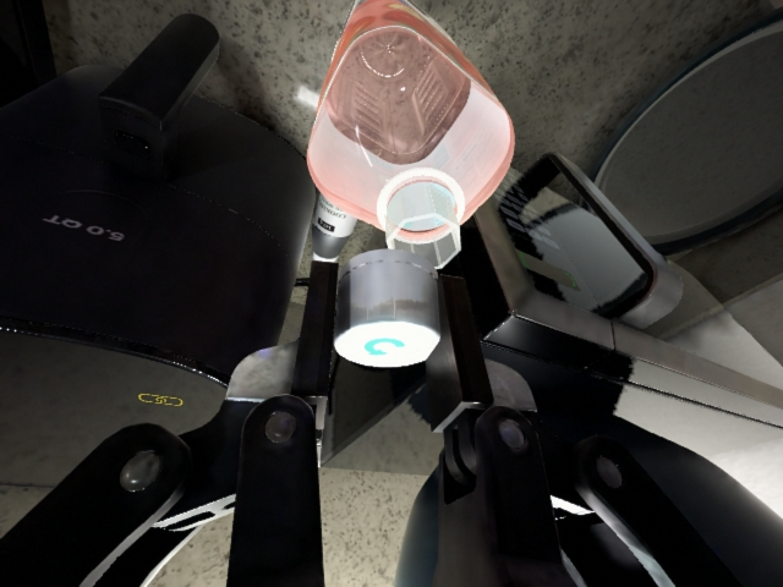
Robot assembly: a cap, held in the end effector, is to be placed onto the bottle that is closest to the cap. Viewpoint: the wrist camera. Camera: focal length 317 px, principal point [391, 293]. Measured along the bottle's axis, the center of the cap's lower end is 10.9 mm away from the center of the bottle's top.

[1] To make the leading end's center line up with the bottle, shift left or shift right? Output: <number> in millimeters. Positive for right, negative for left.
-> 13
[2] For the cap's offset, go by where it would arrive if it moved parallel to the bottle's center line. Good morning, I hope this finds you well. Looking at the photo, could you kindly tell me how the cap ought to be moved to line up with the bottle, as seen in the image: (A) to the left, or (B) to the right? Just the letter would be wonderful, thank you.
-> B
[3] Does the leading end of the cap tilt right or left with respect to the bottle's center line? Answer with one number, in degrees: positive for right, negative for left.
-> 3
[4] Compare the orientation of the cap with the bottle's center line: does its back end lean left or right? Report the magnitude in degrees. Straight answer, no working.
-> Left, 3°
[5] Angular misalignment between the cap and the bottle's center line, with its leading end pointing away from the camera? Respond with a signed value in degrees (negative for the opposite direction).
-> -7
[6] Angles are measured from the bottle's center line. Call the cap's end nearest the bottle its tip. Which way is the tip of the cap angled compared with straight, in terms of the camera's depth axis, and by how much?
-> Toward the camera, 7°
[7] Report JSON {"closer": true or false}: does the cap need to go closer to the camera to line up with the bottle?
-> {"closer": true}
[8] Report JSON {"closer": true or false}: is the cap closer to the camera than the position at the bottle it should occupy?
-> {"closer": false}
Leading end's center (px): [388, 280]
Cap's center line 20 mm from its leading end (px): [389, 338]
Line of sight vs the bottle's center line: 40°
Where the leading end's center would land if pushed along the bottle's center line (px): [387, 257]
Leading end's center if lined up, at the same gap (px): [428, 268]
